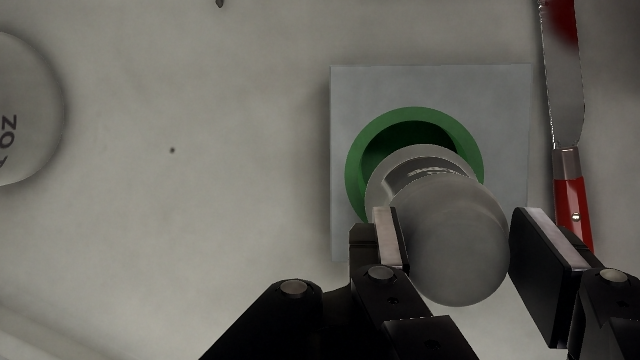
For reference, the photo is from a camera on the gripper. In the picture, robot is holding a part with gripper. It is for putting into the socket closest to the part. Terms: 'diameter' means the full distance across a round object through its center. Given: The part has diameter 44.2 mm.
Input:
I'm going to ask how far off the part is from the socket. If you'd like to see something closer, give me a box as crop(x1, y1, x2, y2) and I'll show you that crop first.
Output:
crop(320, 70, 540, 290)
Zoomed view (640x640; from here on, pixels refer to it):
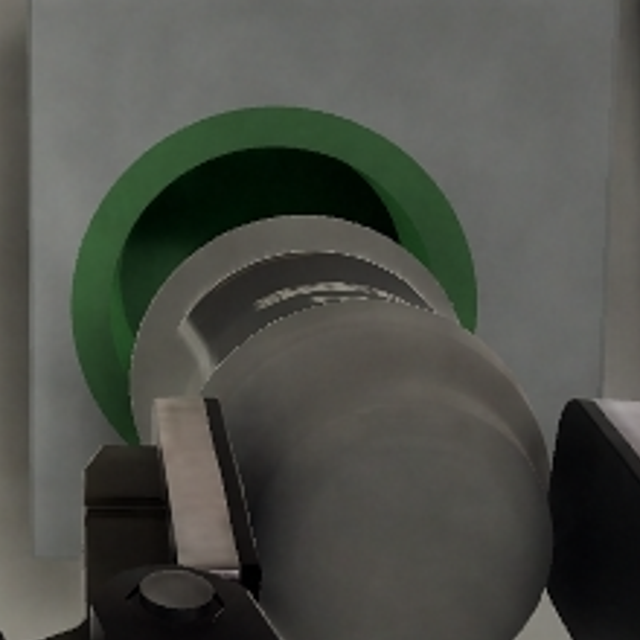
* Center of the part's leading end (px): (296, 379)
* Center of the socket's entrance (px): (271, 308)
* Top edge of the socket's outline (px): (275, 146)
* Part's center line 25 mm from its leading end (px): (327, 428)
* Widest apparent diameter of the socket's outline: 327 px
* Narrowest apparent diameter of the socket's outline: 317 px
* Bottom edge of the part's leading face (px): (291, 538)
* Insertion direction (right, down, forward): [0.11, -0.14, 0.98]
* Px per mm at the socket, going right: 6.9
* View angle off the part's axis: 16°
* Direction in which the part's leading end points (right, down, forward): [0.03, -0.20, 0.98]
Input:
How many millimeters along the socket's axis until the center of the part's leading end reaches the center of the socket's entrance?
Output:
Hard to tell when looking along the axis: roughly 14 to 40 mm. A side view would settle it.
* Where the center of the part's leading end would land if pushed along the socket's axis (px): (286, 349)
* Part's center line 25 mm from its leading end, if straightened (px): (309, 416)
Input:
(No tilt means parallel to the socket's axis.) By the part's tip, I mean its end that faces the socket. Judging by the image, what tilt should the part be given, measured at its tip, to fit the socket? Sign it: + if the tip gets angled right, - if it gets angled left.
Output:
5°
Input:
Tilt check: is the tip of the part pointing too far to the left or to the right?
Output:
left
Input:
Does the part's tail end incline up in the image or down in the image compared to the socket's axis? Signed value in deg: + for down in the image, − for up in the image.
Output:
3
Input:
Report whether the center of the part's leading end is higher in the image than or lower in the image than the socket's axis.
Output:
Lower
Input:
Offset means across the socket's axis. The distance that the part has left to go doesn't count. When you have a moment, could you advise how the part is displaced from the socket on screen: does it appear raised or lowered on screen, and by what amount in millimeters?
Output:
Lowered, 6 mm
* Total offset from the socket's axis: 6 mm
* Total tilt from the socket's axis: 6°
